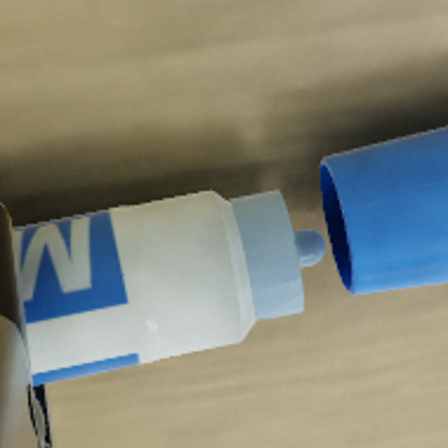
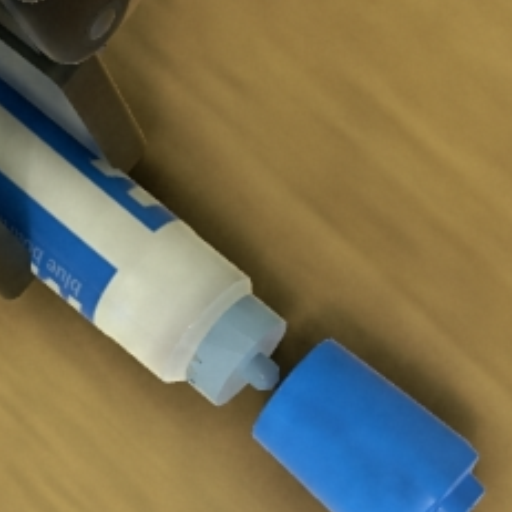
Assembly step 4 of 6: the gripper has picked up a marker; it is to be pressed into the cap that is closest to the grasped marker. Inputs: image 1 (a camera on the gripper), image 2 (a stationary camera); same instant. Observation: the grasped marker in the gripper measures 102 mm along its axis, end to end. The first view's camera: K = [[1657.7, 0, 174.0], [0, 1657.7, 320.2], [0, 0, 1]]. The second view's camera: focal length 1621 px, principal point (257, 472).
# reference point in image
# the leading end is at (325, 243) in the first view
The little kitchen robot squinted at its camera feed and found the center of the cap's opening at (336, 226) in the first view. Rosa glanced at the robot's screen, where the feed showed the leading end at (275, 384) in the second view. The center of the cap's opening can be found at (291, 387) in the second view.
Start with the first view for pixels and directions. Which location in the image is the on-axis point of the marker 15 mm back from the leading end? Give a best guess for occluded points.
(192, 270)
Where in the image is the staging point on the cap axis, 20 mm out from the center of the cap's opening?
(158, 263)
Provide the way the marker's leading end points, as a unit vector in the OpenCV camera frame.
[0.98, -0.20, 0.04]
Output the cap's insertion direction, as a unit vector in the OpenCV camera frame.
[0.98, -0.20, 0.04]
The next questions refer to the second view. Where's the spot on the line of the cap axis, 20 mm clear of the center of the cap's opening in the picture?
(172, 288)
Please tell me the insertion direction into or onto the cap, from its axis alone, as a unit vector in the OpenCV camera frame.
[0.76, 0.64, -0.13]
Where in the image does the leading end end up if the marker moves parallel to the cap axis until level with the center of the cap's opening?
(285, 392)
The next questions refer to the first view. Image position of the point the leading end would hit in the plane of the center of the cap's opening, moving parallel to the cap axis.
(339, 240)
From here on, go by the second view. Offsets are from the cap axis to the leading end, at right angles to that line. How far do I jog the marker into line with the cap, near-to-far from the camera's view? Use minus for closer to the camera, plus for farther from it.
+1.2 mm
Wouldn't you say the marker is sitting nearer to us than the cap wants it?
Yes
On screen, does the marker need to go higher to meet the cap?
Yes
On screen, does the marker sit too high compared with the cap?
No
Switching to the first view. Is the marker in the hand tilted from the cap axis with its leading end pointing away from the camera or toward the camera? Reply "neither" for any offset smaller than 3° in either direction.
neither
